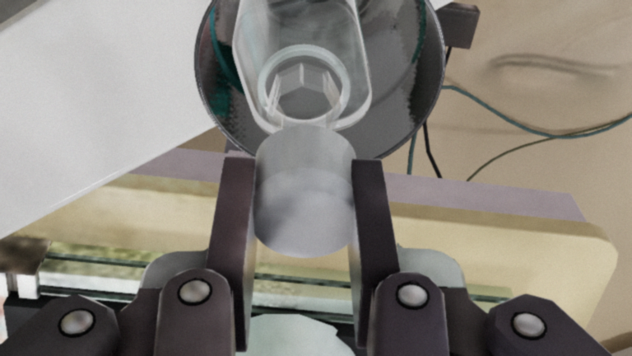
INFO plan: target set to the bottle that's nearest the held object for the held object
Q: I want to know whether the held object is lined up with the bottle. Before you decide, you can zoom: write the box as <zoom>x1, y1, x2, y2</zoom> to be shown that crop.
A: <zoom>190, 30, 400, 240</zoom>
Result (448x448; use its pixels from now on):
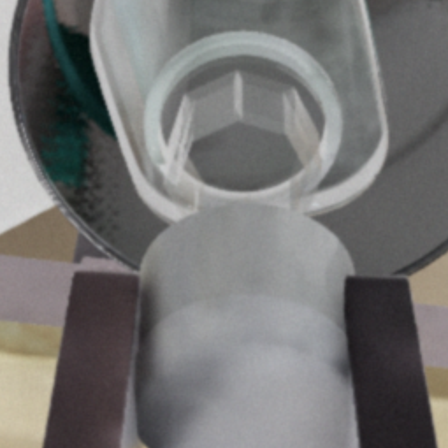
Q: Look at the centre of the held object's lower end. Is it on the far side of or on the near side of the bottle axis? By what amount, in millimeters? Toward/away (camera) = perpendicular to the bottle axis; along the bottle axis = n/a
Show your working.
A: Leading end at [247, 281], bottle at [243, 181]
Gap along the axis ≈ 16.7 mm
Pushed straight on, it lands at [246, 202]
Its miss has a component of 21.2 px to the far side
Scale that way ≈ 7.51 px/mm
Offset = 21.2 / 7.51 = 2.8 mm
So: Far side, 2.8 mm
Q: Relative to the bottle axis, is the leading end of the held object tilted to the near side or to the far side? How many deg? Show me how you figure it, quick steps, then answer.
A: Leading end at [247, 281]
10 mm back along its center line: [246, 350]
If it were straight, that would be at [247, 335]
The difference has a component of 17.1 px to the far side
At about 7.97 px/mm, that's 17.1 / 7.97 = 2.1 mm
Its tail end leans asin(2.1 / 10) = 12° that way, so its leading end points to the near side
So: Near side, 12°
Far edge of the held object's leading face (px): [247, 352]
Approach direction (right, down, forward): [-0.02, -0.57, 0.82]
